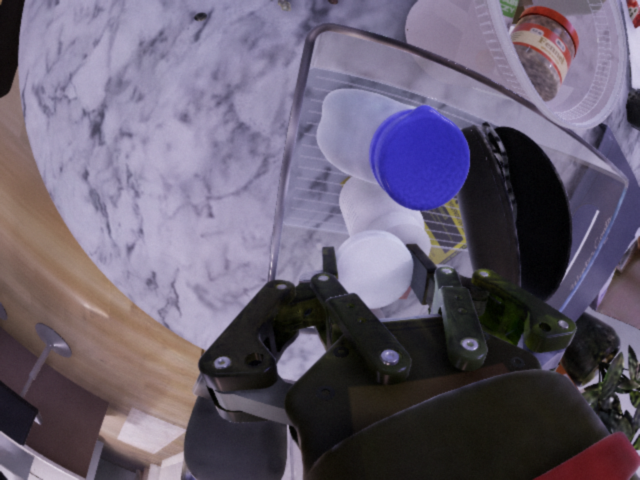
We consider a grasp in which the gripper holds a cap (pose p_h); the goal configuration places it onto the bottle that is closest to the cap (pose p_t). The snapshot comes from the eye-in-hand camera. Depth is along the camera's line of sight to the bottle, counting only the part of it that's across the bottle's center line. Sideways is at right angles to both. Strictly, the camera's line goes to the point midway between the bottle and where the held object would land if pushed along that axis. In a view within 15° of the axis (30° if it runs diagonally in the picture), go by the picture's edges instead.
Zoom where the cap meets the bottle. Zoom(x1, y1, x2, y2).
zoom(280, 180, 480, 380)
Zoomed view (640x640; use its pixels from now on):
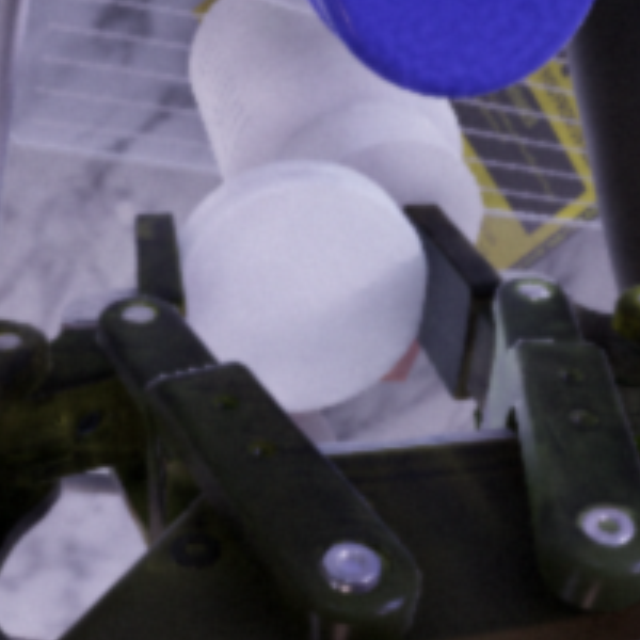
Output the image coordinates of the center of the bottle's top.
[386, 234]
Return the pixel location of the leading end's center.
[292, 277]
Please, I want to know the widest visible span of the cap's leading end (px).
249 px
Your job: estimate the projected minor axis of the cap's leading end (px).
217 px
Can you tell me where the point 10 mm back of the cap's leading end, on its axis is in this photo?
[302, 302]
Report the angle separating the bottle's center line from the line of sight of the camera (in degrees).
39°
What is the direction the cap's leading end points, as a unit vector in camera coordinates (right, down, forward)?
[-0.02, -0.36, 0.93]
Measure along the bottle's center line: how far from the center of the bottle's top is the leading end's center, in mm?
5.1 mm
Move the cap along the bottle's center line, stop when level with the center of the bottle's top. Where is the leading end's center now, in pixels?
[286, 261]
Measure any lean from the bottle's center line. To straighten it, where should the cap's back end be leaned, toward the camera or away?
It should be leaned away from the camera.
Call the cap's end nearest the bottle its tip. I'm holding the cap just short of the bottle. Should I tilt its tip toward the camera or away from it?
Toward the camera.
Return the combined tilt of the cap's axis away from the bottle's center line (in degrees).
10°
